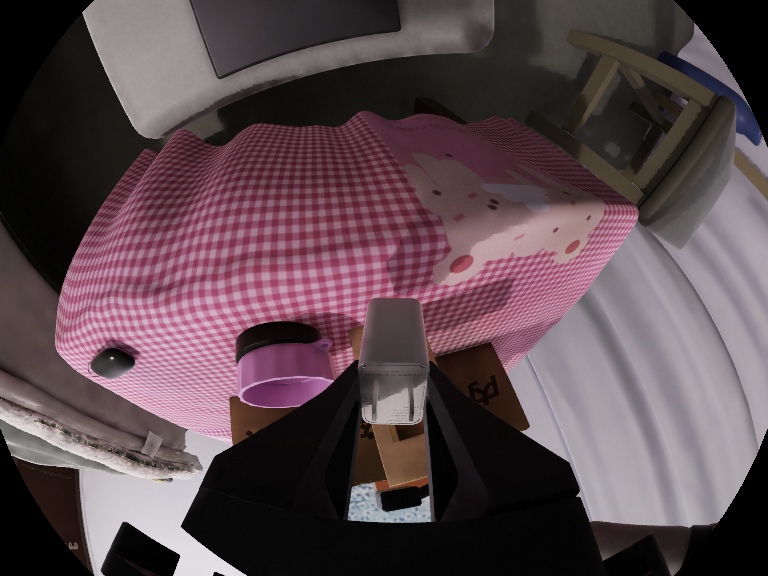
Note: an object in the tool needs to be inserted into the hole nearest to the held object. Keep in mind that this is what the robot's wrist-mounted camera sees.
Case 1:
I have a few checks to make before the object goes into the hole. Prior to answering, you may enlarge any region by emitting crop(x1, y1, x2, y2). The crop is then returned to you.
crop(290, 240, 500, 450)
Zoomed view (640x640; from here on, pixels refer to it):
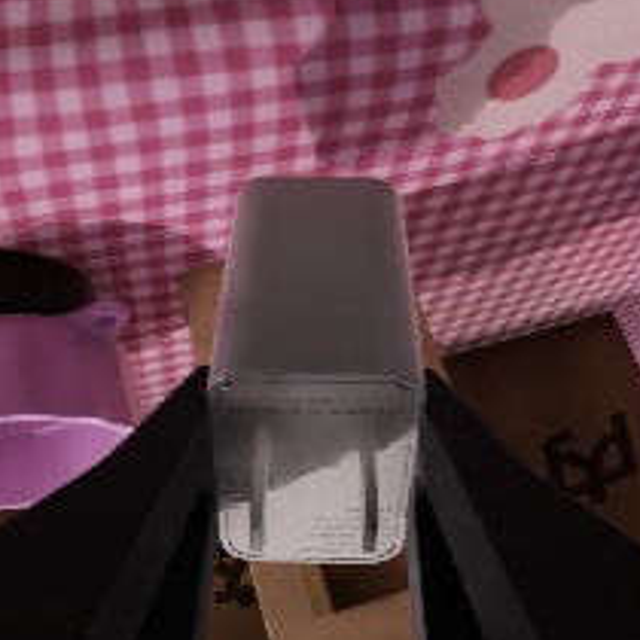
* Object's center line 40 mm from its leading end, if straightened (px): [249, 384]
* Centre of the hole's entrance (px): [351, 484]
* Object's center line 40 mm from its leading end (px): [318, 259]
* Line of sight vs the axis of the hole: 13°
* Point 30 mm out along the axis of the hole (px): [323, 454]

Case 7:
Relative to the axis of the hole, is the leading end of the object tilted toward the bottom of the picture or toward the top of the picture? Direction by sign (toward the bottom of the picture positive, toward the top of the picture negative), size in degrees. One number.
27

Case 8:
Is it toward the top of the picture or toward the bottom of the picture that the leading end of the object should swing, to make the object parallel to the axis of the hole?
Up

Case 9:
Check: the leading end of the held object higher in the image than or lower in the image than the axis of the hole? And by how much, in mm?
0 mm
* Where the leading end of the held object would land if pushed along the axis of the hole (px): [343, 483]
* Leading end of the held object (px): [313, 451]
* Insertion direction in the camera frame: [0.22, 0.53, 0.82]

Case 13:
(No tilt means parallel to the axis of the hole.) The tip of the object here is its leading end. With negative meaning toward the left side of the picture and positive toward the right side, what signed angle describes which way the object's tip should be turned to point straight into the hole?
+11°

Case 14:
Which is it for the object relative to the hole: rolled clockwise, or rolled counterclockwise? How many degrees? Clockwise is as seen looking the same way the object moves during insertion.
Clockwise, 15°

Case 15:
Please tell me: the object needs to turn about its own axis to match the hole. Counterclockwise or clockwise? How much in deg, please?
Counterclockwise, 15°
